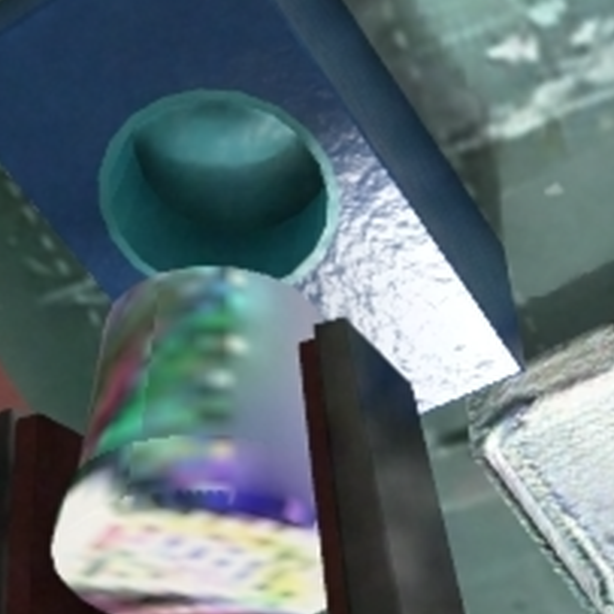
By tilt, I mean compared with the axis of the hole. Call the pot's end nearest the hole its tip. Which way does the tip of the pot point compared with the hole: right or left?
Left
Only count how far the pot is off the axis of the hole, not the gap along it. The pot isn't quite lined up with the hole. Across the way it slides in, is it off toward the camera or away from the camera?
away
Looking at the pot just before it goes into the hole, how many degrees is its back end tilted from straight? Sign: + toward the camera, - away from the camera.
-16.1°
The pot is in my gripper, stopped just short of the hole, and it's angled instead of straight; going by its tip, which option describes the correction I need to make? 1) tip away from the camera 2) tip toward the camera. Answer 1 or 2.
1
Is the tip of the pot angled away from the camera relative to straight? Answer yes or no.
no
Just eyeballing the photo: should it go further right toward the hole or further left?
It should go further left.
